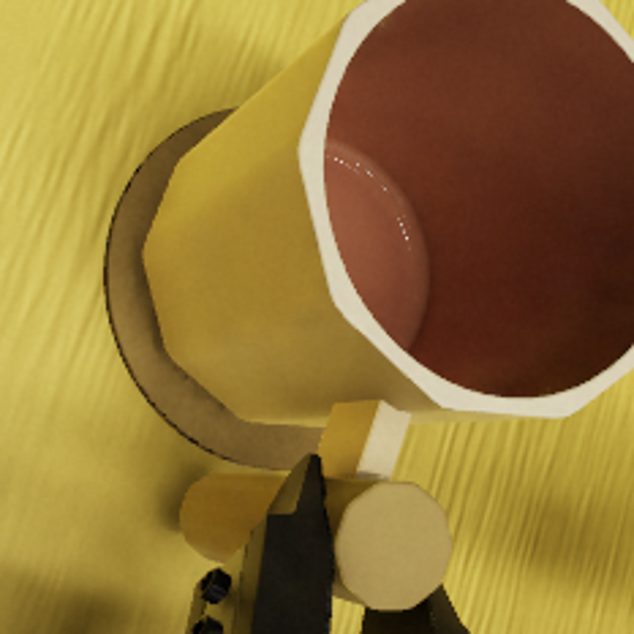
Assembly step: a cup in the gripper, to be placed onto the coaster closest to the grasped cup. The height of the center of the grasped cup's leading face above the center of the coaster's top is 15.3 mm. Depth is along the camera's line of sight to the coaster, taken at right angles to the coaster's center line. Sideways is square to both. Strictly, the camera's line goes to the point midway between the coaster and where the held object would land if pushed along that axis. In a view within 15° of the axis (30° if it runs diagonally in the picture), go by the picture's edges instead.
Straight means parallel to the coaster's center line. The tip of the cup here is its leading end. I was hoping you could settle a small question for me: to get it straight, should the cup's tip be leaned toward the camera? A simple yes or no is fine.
Yes

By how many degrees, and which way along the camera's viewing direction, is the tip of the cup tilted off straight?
6° away from the camera

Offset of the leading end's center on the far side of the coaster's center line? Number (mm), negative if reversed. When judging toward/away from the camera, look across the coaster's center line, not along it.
-3.3

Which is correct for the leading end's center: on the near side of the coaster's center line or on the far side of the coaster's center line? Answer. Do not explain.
Near side

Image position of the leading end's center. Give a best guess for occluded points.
x=297, y=273

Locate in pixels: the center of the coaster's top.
x=284, y=287

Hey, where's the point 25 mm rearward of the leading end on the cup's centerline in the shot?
x=335, y=258

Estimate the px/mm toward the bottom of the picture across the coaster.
3.6

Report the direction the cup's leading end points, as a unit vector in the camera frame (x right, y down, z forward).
[-0.40, 0.02, 0.91]

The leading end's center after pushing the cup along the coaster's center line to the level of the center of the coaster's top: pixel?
x=271, y=282

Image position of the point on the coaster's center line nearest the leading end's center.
x=310, y=278

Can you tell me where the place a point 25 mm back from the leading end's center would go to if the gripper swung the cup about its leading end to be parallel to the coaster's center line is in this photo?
x=344, y=256
